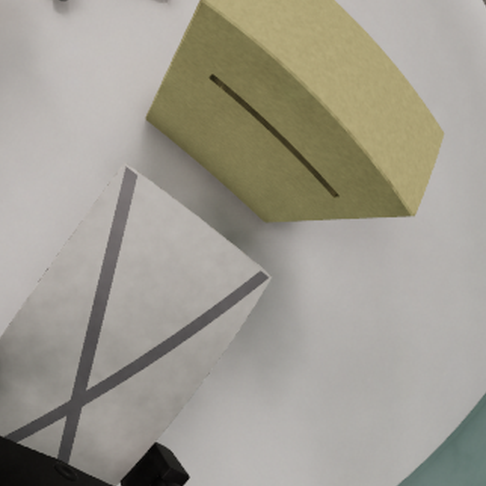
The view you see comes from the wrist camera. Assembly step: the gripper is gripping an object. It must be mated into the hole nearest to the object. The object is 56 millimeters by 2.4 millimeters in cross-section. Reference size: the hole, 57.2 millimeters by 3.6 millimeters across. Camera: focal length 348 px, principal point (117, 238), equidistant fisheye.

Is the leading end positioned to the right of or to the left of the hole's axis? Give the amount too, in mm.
3.3 mm left

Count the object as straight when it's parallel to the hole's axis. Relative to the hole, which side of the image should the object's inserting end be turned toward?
Right

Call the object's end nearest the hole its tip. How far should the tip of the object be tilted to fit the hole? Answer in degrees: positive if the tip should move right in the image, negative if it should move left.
+4°

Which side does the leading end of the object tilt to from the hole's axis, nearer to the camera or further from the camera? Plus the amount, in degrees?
3 deg further
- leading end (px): (203, 222)
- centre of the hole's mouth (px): (279, 136)
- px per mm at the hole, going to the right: 3.2
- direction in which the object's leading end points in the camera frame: [0.58, -0.81, 0.08]
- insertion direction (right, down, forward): [0.63, -0.78, 0.03]
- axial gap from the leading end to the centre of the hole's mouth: 37.2 mm
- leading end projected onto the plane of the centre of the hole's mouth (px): (270, 130)
